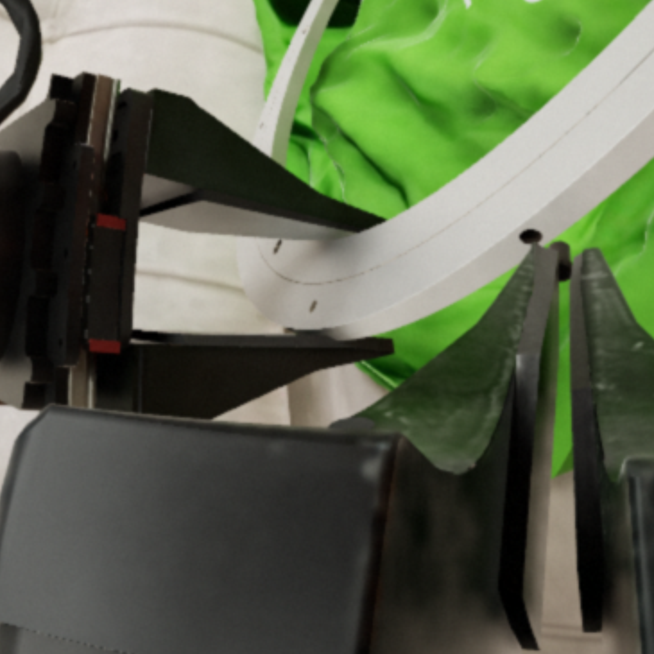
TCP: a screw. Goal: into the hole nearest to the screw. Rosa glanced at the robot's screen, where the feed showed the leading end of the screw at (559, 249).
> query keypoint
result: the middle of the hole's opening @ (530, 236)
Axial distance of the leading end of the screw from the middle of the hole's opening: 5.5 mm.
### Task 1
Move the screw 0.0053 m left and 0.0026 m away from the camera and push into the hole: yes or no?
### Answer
No. Tilt the screw's rear end 14° away from the camera, pivoting on its leading end. Then make that move, and slide it straight in.
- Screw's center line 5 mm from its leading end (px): (560, 266)
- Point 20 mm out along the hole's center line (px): (531, 323)
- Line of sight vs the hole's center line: 50°
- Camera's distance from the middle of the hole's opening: 16.5 cm
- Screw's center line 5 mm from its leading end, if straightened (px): (559, 271)
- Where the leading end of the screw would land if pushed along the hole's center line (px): (558, 227)
